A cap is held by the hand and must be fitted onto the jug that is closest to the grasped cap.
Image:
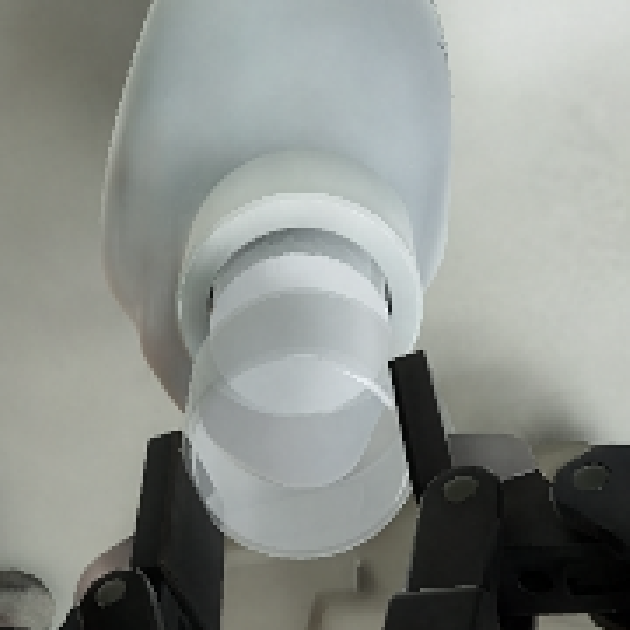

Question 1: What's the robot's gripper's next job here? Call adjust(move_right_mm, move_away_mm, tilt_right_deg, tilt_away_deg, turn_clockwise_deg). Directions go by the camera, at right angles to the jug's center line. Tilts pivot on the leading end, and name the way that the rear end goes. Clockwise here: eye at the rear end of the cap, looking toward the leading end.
adjust(-0.1, 0.1, 2, 3, 0)
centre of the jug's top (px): (300, 337)
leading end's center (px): (303, 393)
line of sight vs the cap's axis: 28 degrees
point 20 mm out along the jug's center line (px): (302, 384)
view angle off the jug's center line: 28 degrees
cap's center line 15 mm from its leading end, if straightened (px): (305, 435)
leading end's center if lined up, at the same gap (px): (302, 394)
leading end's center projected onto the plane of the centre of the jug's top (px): (300, 337)
